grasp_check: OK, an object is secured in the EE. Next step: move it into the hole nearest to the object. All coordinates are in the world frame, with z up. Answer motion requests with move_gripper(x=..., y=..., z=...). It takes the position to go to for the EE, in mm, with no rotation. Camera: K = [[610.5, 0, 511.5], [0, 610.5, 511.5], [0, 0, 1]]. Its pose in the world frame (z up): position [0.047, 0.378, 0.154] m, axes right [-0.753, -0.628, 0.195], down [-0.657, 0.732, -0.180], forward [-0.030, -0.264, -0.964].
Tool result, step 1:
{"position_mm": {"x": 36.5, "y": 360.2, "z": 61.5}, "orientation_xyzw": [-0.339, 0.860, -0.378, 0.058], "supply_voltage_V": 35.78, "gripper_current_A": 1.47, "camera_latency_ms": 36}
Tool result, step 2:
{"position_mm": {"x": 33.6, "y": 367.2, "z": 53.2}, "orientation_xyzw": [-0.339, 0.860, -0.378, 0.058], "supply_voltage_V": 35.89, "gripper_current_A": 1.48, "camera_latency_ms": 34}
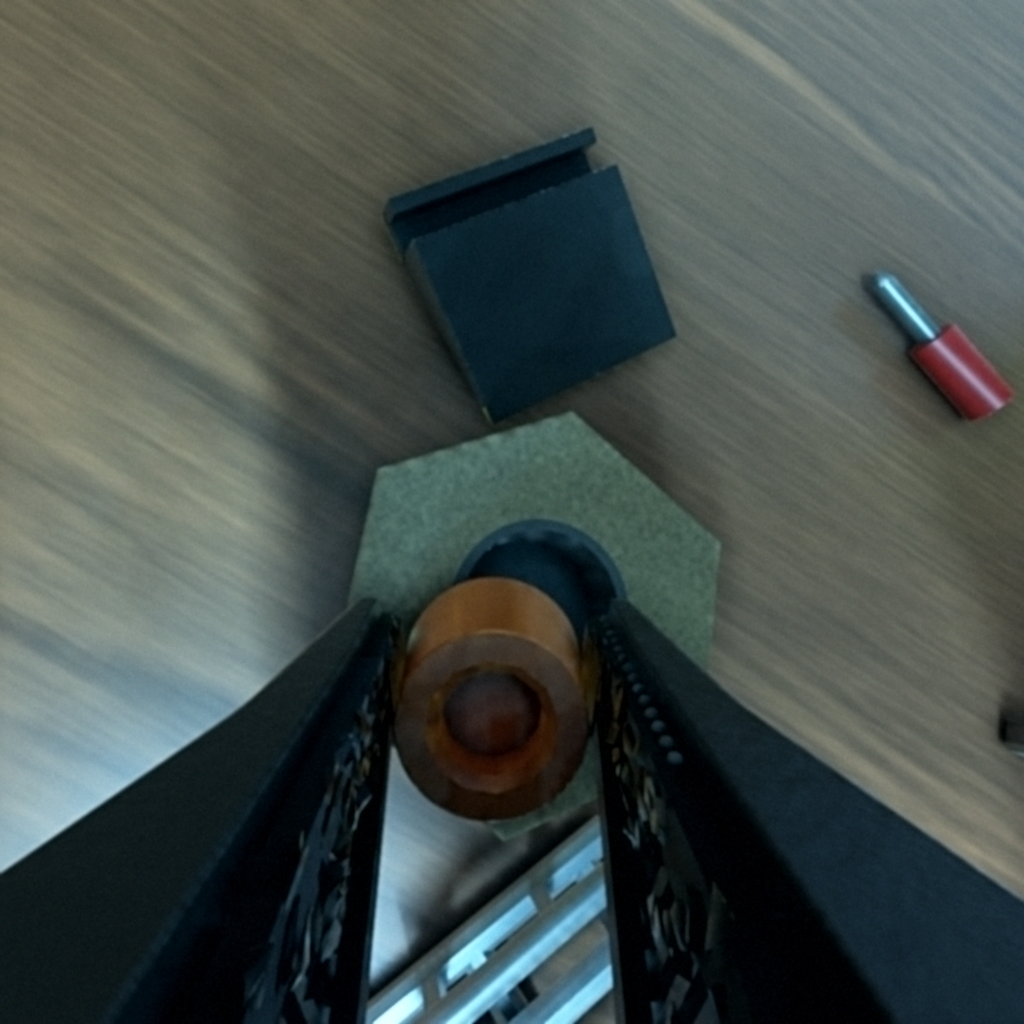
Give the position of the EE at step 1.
{"x": 36.5, "y": 360.2, "z": 61.5}
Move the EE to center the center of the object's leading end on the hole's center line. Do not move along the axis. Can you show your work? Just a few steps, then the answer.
Now at {"x": 33.6, "y": 367.2, "z": 53.2}
Move by {"x": -2.1, "y": -13.8, "z": 0.0}
x: 33.6 - 2.1 = 31.5
y: 367.2 - 13.8 = 353.4
z: 53.2 + 0.0 = 53.2
Answer: move_gripper(x=31.5, y=353.4, z=53.2)
